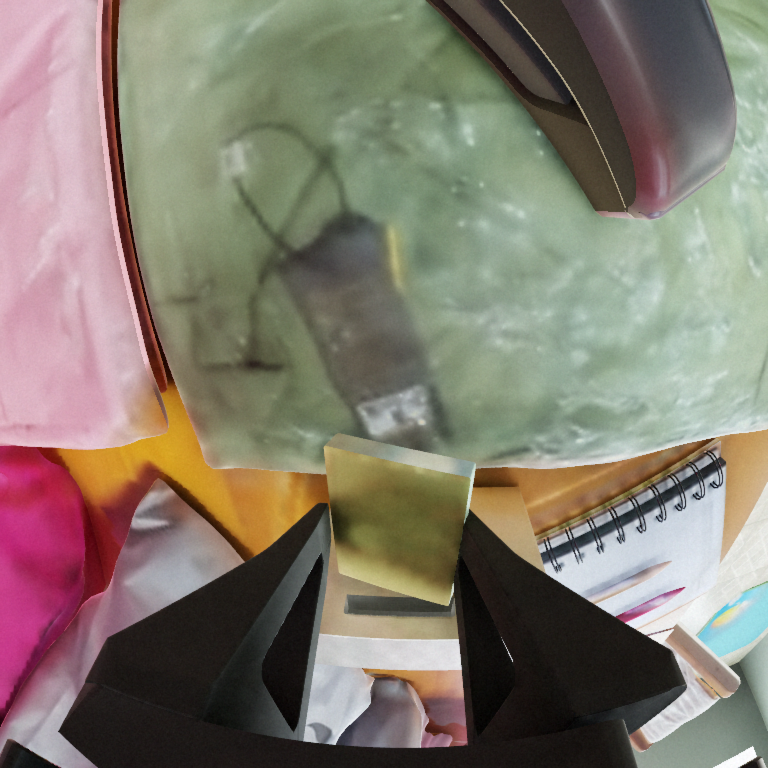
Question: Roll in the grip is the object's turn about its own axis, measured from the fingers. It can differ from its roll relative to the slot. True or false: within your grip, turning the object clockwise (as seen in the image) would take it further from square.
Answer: True
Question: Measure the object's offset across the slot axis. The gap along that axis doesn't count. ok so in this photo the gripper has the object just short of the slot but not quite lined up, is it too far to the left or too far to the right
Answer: too far to the left
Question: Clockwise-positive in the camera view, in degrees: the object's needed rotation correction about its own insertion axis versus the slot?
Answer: -18.9°
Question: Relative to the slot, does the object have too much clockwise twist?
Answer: Yes.
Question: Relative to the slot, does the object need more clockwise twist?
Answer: No.
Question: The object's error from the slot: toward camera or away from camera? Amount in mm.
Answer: Toward camera, 0.9 mm.
